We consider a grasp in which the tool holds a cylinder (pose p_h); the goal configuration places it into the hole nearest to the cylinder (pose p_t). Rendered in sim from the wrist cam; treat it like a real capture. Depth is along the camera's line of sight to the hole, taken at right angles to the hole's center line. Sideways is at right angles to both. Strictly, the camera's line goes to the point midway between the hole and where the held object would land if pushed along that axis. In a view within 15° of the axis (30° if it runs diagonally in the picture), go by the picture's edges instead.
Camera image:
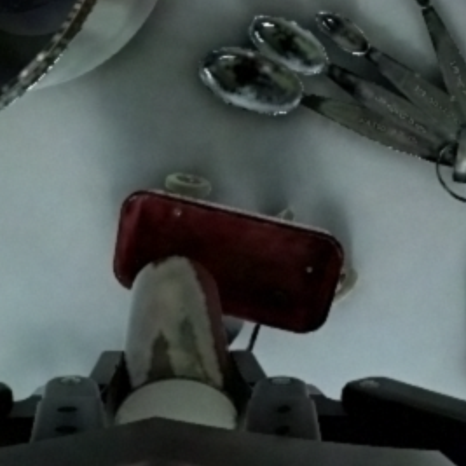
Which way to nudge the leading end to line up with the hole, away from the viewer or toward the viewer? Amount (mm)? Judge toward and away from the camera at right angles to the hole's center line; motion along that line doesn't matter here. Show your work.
Leading end at [174, 296], hole at [224, 265]
Gap along the axis ≈ 34.2 mm
Pushed straight in, it lands at [192, 262]
Its miss has a component of 11.2 px away from the viewer
Scale that way ≈ 2.11 px/mm
Offset = 11.2 / 2.11 = 5.3 mm
So: toward, 5.3 mm
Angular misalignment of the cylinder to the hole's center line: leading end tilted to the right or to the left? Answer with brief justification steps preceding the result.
Leading end at [174, 296]
50 mm back along its center line: [176, 366]
If it were straight, that would be at [135, 365]
The difference has a component of 36.6 px to the right
At about 3.36 px/mm, that's 36.6 / 3.36 = 10.9 mm
Its rear end leans asin(10.9 / 50) = 13° that way, so its leading end points to the left
So: left
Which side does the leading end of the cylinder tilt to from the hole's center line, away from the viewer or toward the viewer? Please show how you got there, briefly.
Leading end at [174, 296]
50 mm back along its center line: [176, 366]
If it were straight, that would be at [135, 365]
The difference has a component of 14.2 px toward the viewer
At about 2.68 px/mm, that's 14.2 / 2.68 = 5.3 mm
Its rear end leans asin(5.3 / 50) = 6° that way, so its leading end points away from the viewer
So: away
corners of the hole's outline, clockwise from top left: [127, 191], [345, 243], [317, 334], [114, 283]
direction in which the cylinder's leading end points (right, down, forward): [-0.02, -0.26, 0.97]
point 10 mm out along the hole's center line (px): [220, 274]
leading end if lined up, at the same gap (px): [210, 299]
